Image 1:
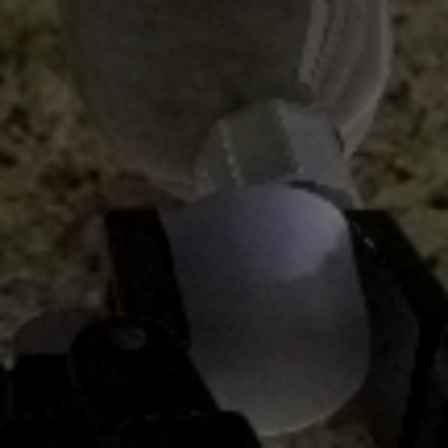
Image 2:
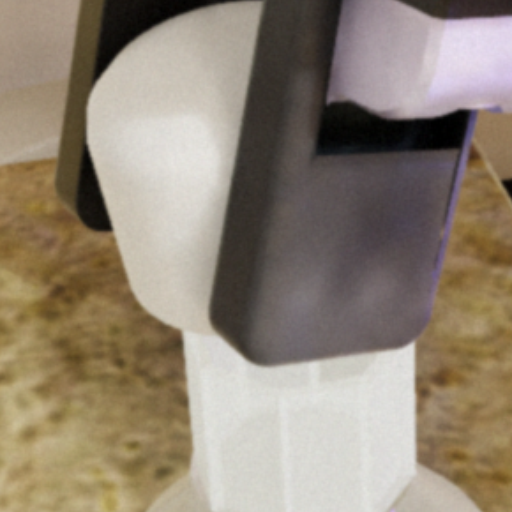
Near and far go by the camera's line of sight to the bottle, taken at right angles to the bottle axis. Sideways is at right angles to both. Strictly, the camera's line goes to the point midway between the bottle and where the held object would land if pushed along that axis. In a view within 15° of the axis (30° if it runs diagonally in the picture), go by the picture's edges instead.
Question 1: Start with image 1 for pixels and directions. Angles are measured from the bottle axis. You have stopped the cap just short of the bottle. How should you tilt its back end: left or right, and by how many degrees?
Right, 4°
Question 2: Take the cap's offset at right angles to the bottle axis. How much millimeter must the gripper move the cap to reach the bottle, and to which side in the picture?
6.6 mm to the right
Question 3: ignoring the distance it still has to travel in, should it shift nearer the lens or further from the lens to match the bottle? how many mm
further from the lens, 3.8 mm
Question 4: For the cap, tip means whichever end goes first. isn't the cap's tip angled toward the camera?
yes
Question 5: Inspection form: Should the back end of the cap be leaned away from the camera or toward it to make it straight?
The back end should be leaned 8° toward the camera.
